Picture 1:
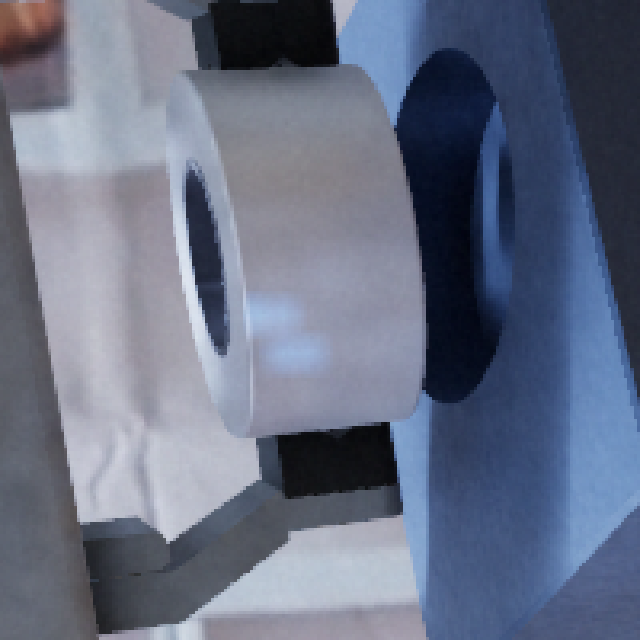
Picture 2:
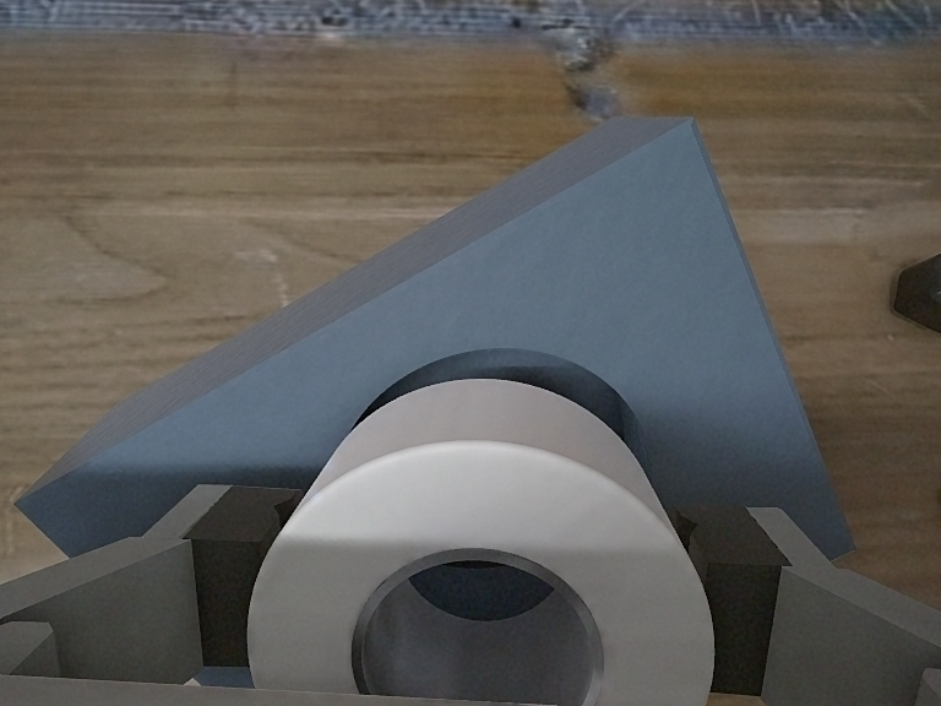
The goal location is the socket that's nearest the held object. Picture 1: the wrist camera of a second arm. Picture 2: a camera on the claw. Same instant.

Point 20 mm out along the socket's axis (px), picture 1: x=314, y=219
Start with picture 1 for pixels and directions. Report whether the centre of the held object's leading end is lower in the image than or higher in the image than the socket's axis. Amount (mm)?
Lower, 3.2 mm
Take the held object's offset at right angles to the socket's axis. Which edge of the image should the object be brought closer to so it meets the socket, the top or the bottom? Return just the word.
top
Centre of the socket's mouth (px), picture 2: x=495, y=498
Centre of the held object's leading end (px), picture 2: x=483, y=545
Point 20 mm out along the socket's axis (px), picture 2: x=513, y=581
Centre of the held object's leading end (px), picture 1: x=378, y=245
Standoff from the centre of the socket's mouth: 10.8 mm
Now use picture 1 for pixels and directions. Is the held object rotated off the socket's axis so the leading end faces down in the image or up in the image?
Up
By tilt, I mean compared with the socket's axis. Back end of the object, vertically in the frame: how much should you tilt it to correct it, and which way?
8.2°, up
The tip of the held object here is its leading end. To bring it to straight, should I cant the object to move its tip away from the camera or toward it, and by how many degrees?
Tip away from the camera, 7.1°
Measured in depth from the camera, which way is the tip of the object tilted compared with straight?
Toward the camera
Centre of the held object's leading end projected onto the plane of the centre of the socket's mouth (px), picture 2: x=476, y=504
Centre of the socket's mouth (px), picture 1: x=445, y=228
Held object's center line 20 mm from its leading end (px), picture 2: x=477, y=634
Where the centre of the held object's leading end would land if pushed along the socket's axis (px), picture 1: x=447, y=249
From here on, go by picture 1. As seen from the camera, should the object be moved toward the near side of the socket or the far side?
far
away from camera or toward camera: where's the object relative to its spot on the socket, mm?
toward camera, 1.1 mm
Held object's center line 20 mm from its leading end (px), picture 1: x=240, y=256
